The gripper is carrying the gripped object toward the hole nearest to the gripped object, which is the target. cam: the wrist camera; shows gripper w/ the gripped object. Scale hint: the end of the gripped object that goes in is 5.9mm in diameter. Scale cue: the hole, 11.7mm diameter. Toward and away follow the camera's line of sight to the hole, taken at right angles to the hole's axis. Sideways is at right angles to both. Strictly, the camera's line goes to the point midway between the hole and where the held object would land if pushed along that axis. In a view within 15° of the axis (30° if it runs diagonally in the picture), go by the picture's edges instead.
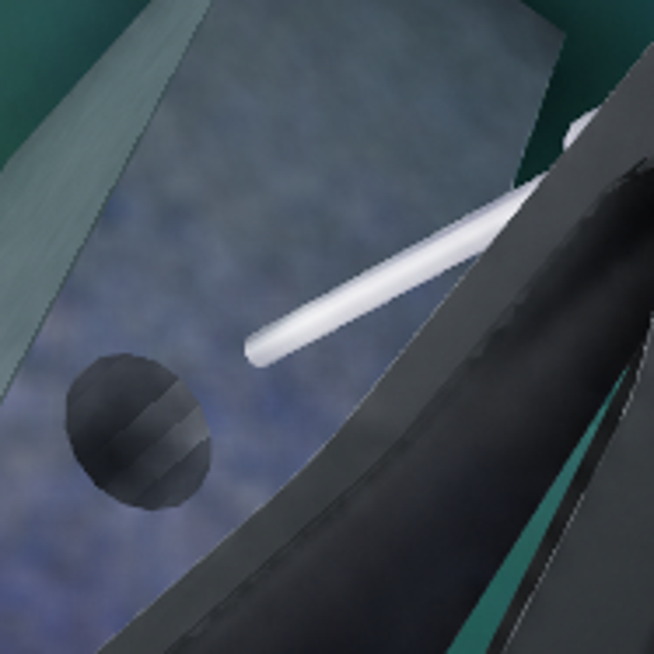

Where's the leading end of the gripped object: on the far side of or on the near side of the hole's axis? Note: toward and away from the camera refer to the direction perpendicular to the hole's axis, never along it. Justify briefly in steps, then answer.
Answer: Leading end at (254, 352), hole at (139, 430)
Gap along the axis ≈ 9.8 mm
Pushed straight in, it lands at (186, 411)
Its miss has a component of 48.3 px to the far side
Scale that way ≈ 11.18 px/mm
Offset = 48.3 / 11.18 = 4.3 mm
Final answer: far side
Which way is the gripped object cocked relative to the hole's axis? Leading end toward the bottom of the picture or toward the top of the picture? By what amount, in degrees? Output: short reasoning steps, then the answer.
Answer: Leading end at (254, 352)
20 mm back along its center line: (430, 255)
If it were straight, that would be at (411, 216)
The difference has a component of 41.7 px toward the bottom of the picture
At about 15.84 px/mm, that's 41.7 / 15.84 = 2.6 mm
Its rear end leans asin(2.6 / 20) = 7° that way, so its leading end points toward the top of the picture
Final answer: 7 deg up
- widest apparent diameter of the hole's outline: 169 px
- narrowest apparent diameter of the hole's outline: 133 px
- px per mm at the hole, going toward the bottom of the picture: 14.3
